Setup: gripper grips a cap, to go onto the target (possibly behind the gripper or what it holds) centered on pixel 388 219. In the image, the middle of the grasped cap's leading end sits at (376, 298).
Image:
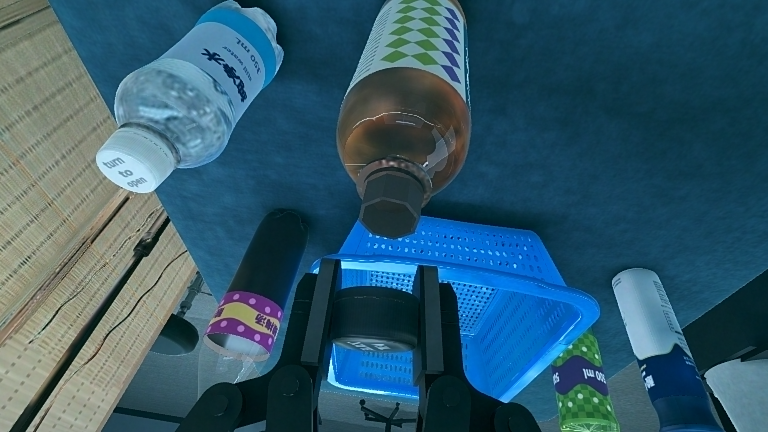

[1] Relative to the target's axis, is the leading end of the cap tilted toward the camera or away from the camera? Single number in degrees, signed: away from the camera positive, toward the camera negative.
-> -14.0
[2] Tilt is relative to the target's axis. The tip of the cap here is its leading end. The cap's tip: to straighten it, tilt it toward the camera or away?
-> Away, by 14.0°.
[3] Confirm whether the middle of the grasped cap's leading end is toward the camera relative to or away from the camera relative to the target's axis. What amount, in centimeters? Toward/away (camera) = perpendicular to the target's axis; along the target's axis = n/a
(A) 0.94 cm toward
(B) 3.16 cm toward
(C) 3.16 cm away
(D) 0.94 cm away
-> D
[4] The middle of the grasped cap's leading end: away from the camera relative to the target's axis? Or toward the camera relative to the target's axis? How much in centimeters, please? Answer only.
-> Away, 0.94 cm
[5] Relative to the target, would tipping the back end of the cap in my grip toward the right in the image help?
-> No
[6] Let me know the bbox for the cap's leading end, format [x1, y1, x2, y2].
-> [334, 285, 418, 309]
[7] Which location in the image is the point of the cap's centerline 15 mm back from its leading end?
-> (373, 342)
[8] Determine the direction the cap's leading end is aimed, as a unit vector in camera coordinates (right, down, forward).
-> [0.07, -0.88, 0.47]
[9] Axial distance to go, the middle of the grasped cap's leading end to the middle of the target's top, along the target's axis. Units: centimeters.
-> 2.96 cm
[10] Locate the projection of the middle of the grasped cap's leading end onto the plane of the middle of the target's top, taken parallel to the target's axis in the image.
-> (387, 234)
